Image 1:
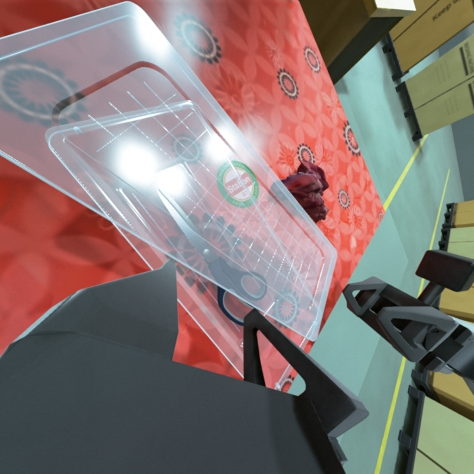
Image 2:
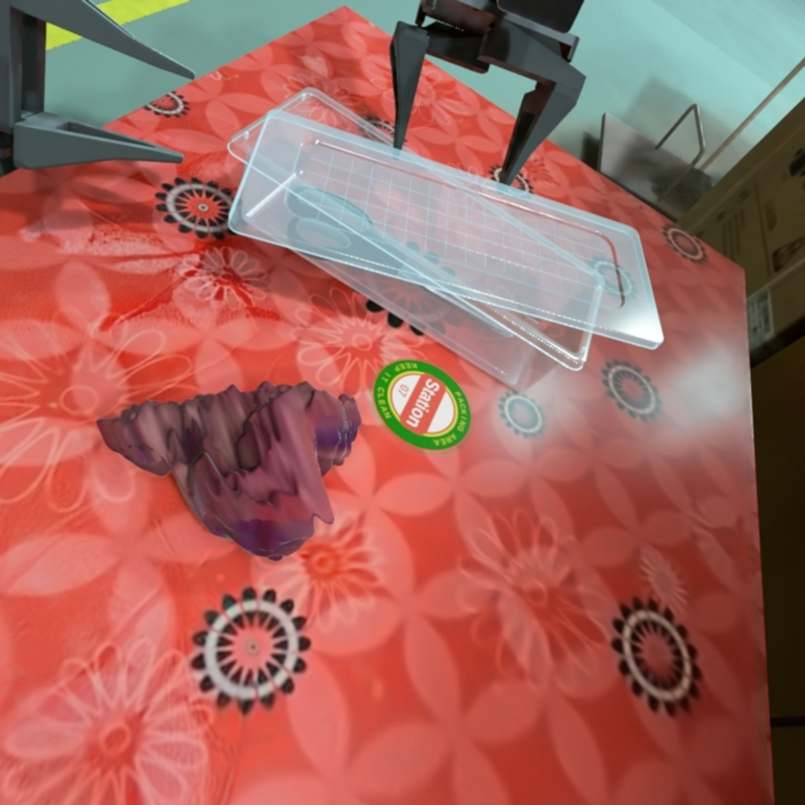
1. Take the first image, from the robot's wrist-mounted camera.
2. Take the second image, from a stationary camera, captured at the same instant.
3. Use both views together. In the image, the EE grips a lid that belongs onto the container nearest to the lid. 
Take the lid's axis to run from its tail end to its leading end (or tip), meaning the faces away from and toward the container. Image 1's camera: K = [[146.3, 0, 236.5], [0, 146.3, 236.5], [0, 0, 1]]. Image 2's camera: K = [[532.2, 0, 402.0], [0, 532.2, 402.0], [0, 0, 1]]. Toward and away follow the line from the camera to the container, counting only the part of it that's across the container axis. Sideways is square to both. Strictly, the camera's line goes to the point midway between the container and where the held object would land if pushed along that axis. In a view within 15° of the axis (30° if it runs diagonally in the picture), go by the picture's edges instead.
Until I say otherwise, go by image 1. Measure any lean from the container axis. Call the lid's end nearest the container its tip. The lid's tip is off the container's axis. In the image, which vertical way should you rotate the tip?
Down
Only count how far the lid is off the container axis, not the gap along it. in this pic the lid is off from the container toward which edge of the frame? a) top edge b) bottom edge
a
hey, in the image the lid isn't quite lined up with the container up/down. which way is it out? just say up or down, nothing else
up
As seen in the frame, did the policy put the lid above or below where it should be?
Above
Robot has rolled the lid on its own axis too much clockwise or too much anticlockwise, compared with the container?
anticlockwise
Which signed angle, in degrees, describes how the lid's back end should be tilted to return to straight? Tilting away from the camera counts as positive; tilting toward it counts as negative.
-5°
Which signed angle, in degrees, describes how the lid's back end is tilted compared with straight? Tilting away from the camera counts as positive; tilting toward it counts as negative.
+5°
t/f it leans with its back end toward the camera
false
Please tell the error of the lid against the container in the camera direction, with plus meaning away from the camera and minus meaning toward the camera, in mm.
+11.7 mm
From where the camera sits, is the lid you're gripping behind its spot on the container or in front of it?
Behind
